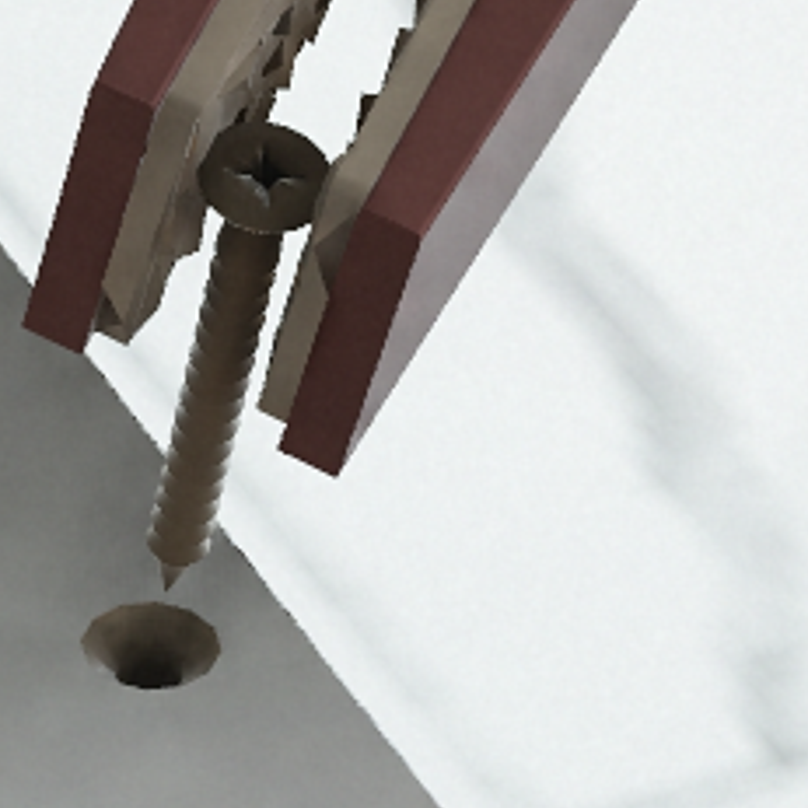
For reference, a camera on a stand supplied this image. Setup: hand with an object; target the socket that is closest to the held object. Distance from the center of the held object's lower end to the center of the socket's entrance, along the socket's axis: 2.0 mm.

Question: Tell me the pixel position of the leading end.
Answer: [165, 592]

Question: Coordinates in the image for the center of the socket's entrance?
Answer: [150, 645]

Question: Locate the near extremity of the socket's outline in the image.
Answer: [149, 683]

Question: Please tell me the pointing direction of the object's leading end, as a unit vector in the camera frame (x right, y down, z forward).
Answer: [-0.16, 0.64, 0.75]

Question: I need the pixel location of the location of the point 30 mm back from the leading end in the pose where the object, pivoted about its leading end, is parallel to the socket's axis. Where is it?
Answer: [186, 150]

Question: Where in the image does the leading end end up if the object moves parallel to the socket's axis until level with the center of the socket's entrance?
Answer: [164, 620]

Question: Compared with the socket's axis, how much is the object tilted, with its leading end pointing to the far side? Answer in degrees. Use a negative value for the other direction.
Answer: 14.4

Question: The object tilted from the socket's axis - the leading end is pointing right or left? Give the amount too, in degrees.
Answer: Left, 6.6°

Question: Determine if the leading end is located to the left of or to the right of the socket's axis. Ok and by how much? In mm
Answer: Right, 0.7 mm

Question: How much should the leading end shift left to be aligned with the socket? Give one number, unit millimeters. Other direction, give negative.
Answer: 0.7

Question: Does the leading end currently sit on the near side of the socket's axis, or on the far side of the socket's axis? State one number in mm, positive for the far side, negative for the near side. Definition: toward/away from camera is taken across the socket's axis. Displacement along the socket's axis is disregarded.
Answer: 2.3

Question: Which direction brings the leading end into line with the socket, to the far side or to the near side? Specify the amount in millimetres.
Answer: Near side, 2.3 mm
